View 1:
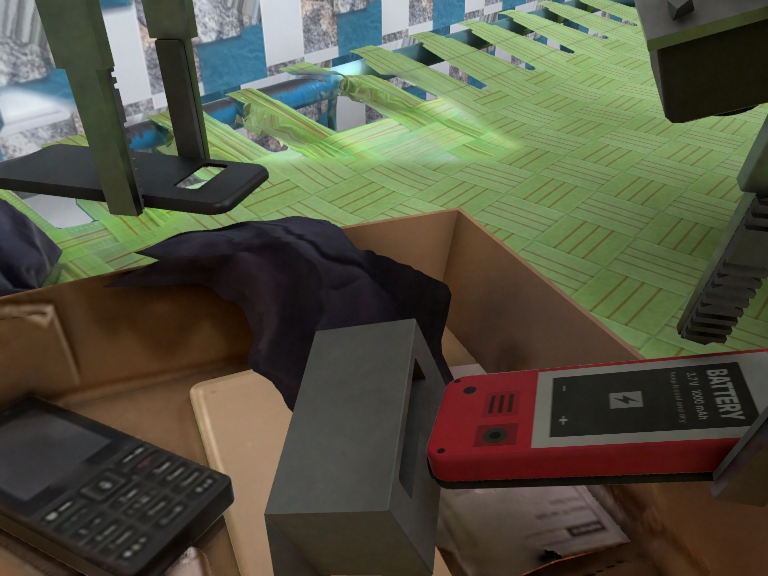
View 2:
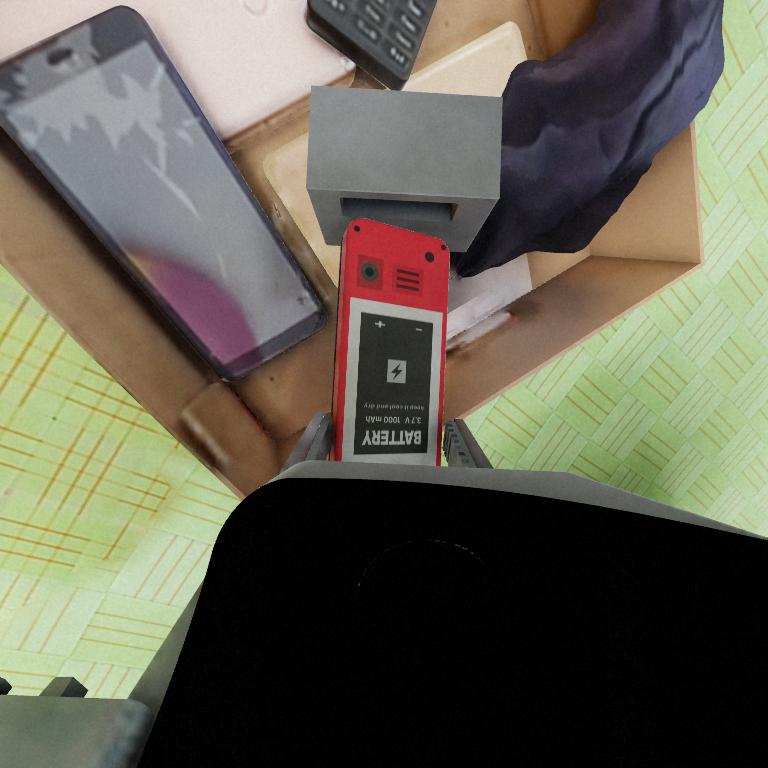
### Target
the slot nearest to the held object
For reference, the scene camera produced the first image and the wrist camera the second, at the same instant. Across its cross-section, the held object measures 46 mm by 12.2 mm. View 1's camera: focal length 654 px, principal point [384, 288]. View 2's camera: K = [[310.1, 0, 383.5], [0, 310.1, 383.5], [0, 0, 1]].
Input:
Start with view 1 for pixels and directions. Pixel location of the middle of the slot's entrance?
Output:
[413, 424]
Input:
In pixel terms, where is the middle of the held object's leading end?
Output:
[440, 429]
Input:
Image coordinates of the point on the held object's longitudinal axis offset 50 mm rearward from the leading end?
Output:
[598, 418]
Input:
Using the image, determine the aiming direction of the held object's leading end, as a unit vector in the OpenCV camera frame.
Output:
[-0.93, 0.14, 0.34]
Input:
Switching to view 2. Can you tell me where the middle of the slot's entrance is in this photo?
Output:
[398, 210]
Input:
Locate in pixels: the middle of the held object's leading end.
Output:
[397, 234]
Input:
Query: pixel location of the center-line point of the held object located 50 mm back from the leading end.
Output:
[391, 351]
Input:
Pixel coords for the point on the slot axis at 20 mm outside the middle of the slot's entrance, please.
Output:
[396, 258]
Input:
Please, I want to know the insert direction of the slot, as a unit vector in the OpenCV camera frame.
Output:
[0.04, -1.00, 0.03]
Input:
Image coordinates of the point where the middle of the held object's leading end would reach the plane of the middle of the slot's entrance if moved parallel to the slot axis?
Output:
[398, 216]
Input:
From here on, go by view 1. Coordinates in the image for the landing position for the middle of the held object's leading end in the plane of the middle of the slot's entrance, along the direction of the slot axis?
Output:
[417, 430]
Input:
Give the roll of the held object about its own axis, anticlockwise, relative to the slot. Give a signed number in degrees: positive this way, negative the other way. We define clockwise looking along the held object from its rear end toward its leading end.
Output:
-21
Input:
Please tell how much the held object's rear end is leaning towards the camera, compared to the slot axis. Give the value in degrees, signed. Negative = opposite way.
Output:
1
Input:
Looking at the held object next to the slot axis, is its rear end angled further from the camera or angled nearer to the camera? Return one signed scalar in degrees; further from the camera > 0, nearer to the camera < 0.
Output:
-1
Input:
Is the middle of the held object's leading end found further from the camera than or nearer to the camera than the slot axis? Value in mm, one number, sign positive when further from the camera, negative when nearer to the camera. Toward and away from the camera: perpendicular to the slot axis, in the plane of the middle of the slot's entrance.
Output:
3.6
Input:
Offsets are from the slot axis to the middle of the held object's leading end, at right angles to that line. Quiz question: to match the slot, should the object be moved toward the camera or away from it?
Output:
Toward it
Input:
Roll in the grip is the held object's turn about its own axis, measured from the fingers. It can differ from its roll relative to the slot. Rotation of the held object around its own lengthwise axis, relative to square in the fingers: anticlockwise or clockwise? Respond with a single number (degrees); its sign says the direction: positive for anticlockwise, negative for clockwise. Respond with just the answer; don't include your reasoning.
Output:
-21
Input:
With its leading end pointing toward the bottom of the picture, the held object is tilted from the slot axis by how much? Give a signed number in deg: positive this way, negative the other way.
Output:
0
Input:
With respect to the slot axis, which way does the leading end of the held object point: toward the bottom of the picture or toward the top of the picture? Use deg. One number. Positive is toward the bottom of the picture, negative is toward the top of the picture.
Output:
0
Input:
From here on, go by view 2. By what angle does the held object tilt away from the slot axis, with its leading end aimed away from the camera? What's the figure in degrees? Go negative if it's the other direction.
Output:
0
